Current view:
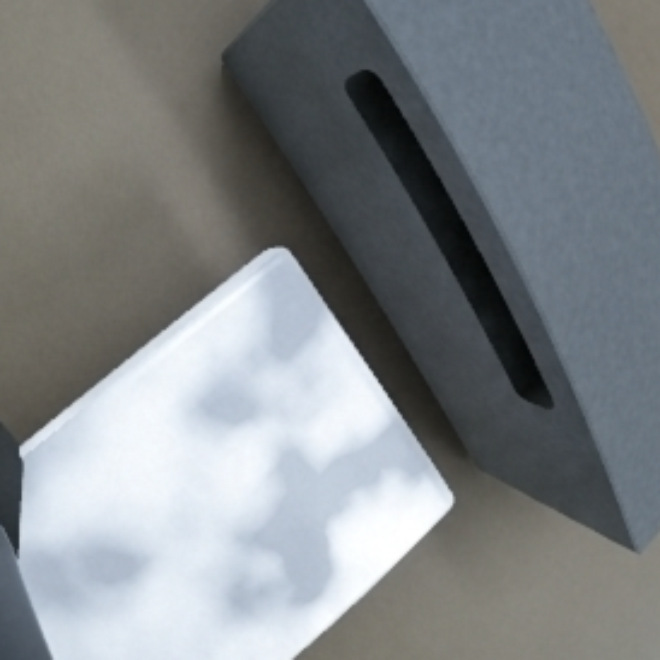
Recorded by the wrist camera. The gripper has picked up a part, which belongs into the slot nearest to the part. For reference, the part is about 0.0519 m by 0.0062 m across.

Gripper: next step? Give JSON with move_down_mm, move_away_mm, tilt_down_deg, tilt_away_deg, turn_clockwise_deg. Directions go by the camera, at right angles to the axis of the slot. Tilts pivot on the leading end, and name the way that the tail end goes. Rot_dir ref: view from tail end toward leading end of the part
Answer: {"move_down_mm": -5.7, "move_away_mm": -17.0, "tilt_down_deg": -3, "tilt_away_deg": 5, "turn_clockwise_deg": 2}
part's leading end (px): [375, 383]
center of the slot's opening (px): [461, 255]
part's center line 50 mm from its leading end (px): [116, 608]
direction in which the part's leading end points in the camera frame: [0.74, -0.61, 0.28]
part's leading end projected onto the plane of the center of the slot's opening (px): [450, 318]
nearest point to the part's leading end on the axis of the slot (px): [373, 330]
